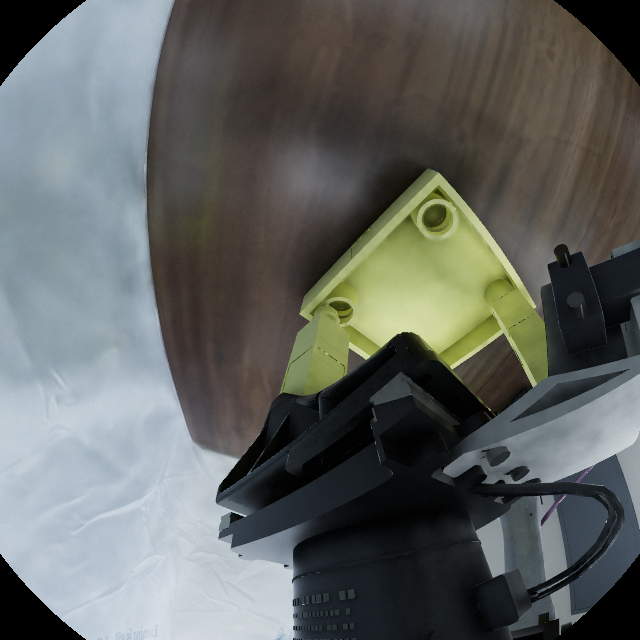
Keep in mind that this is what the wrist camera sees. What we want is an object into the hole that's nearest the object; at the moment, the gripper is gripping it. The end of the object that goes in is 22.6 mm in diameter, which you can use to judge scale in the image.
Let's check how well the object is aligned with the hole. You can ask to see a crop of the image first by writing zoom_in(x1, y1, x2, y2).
zoom_in(260, 280, 390, 410)
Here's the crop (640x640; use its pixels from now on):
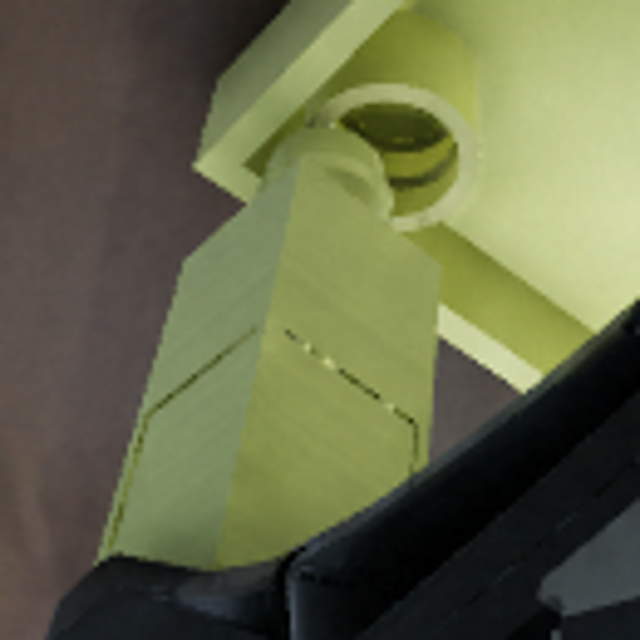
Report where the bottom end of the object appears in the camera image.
[327, 172]
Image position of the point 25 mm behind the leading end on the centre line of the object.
[310, 261]
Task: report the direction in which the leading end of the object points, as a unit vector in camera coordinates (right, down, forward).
[0.13, -0.59, 0.80]
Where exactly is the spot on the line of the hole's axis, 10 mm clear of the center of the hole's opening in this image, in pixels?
[386, 194]
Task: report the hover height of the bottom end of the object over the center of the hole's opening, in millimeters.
1.1
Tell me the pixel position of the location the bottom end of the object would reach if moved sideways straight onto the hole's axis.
[389, 164]
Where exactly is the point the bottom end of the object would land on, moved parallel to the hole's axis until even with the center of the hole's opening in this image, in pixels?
[327, 168]
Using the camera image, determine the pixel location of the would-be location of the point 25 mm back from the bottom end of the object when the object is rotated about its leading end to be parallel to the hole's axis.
[313, 262]
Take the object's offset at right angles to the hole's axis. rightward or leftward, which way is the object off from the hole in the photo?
leftward
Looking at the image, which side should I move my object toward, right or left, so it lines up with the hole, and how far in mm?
Right, 10.6 mm
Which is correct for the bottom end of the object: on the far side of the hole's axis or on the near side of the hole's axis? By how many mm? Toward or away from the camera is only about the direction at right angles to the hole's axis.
3.3 mm to the far side
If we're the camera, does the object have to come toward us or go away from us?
toward us
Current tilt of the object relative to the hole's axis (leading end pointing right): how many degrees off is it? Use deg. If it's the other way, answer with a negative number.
+1
